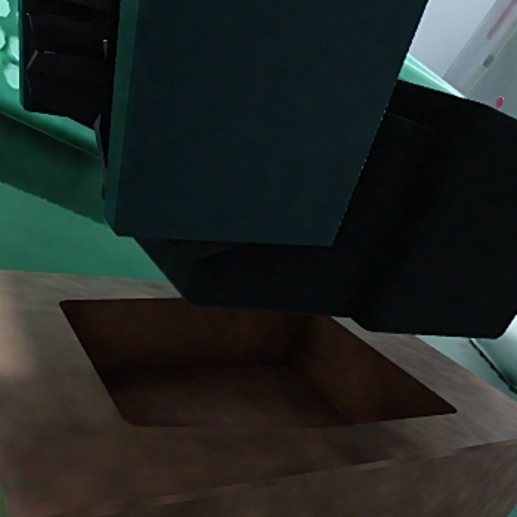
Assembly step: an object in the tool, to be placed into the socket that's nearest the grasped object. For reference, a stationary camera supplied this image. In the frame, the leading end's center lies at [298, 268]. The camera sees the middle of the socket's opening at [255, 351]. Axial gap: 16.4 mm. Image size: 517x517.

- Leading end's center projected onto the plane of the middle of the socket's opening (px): [271, 350]
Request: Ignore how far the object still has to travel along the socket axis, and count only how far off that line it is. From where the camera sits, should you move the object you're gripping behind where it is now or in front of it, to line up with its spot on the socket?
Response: In front
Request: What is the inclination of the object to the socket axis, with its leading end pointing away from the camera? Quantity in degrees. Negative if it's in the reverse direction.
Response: +1
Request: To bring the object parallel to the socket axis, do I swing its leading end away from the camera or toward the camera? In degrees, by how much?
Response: Toward, 1°
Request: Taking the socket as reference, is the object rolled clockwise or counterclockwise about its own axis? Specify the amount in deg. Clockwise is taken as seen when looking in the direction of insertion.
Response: 0°
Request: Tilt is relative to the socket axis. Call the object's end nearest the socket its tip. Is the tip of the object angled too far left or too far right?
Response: Too far left
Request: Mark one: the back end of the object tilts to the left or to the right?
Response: right
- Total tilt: 4°
